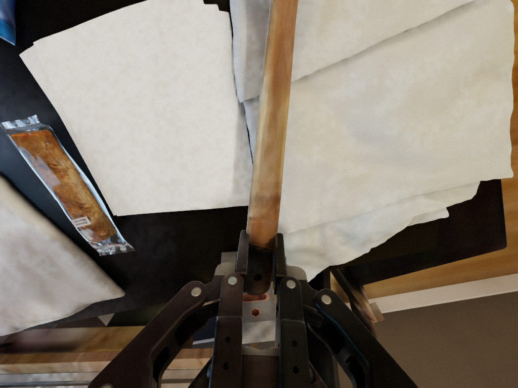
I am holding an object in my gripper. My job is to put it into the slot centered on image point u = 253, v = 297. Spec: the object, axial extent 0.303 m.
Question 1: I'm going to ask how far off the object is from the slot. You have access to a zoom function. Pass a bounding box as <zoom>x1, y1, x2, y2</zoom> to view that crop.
<zoom>180, 210, 340, 370</zoom>
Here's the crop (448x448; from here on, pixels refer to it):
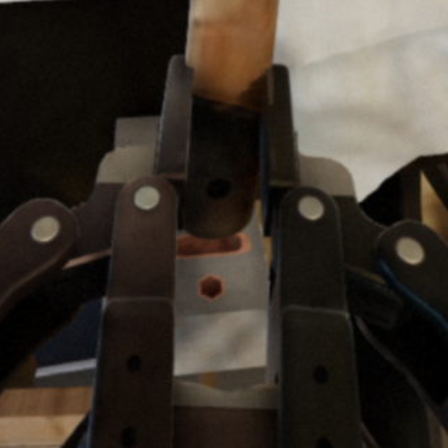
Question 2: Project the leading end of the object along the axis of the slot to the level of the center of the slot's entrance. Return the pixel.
(212, 281)
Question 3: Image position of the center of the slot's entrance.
(207, 244)
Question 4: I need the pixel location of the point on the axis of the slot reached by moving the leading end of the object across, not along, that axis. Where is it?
(207, 194)
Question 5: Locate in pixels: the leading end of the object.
(213, 230)
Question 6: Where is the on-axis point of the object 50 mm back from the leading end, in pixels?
(224, 97)
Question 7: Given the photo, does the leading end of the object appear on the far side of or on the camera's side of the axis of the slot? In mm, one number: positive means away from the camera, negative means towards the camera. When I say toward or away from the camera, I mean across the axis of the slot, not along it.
-13.6
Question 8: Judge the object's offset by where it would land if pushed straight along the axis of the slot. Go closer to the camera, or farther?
Farther.
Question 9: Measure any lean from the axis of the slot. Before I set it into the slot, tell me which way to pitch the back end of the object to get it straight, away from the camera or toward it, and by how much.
Toward the camera by 2°
